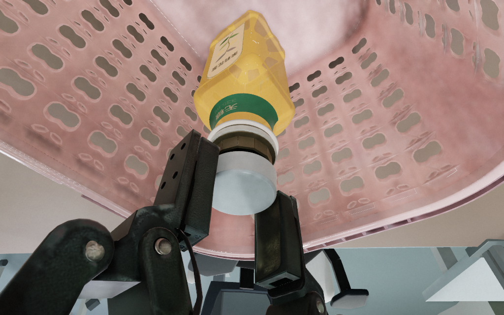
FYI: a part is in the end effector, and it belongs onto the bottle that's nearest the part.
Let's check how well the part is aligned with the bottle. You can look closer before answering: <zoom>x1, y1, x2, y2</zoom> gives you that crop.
<zoom>180, 110, 290, 220</zoom>
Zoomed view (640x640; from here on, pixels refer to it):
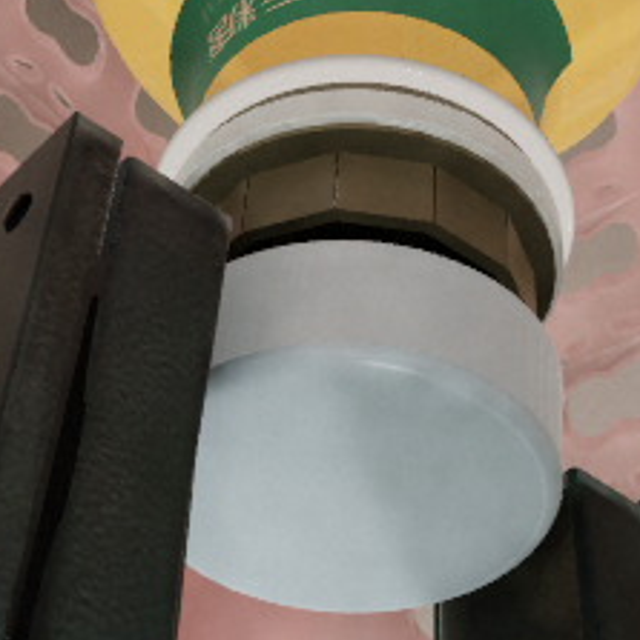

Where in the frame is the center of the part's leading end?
(352, 388)

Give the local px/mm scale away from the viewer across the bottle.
7.3

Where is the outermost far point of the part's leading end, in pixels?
(345, 512)

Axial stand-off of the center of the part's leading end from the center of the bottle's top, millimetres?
3.1 mm

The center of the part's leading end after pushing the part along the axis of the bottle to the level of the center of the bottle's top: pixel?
(353, 363)

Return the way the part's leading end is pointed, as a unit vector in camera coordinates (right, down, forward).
[0.01, -0.71, 0.70]

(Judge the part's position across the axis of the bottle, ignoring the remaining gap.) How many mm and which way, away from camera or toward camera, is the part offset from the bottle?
3.1 mm away from the camera.

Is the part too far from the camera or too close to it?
Too far from the camera, by 3.1 mm.

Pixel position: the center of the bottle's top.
(356, 341)

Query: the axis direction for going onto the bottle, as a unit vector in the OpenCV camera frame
[0.01, -0.71, 0.71]

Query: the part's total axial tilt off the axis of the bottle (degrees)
0 deg
